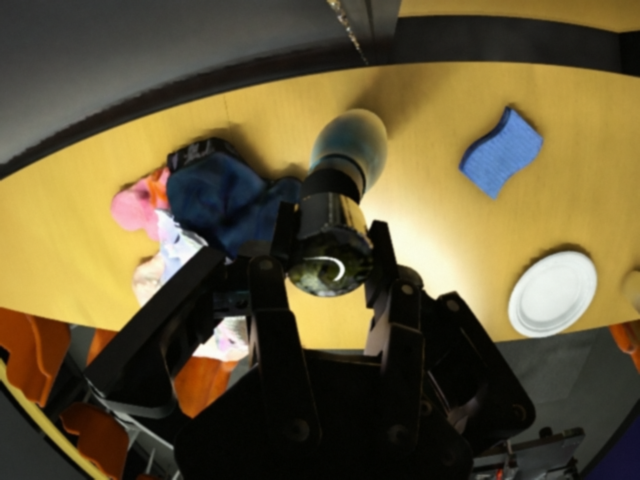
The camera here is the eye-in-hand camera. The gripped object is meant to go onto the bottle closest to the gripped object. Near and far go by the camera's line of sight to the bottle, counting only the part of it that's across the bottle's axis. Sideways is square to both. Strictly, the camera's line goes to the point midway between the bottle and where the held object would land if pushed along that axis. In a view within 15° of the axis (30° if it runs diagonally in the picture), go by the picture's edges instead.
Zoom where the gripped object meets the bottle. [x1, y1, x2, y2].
[270, 130, 450, 310]
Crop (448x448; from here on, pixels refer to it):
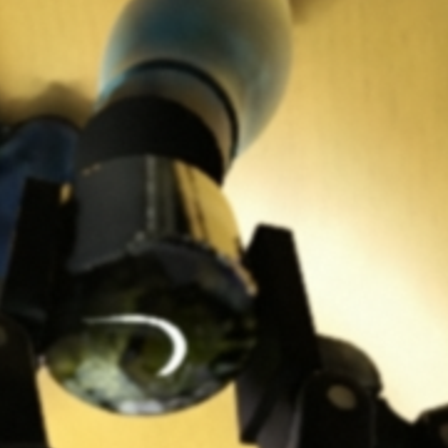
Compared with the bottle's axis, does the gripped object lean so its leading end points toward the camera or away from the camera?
toward
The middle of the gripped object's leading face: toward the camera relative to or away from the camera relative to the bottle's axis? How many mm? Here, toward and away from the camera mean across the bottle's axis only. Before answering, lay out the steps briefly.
Leading end at (139, 243), bottle at (147, 170)
Gap along the axis ≈ 21.3 mm
Pushed straight on, it lands at (155, 204)
Its miss has a component of 28.0 px away from the camera
Scale that way ≈ 4.25 px/mm
Offset = 28.0 / 4.25 = 6.6 mm
Final answer: away, 6.6 mm
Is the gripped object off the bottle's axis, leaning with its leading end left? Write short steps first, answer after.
Leading end at (139, 243)
30 mm back along its center line: (150, 339)
If it were straight, that would be at (110, 316)
The difference has a component of 46.4 px right
At about 6.05 px/mm, that's 46.4 / 6.05 = 7.7 mm
Its rear end leans asin(7.7 / 30) = 15° that way, so its leading end points left
Final answer: yes
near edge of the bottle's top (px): (176, 101)
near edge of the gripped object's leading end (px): (178, 159)
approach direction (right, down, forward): [0.18, -0.43, 0.88]
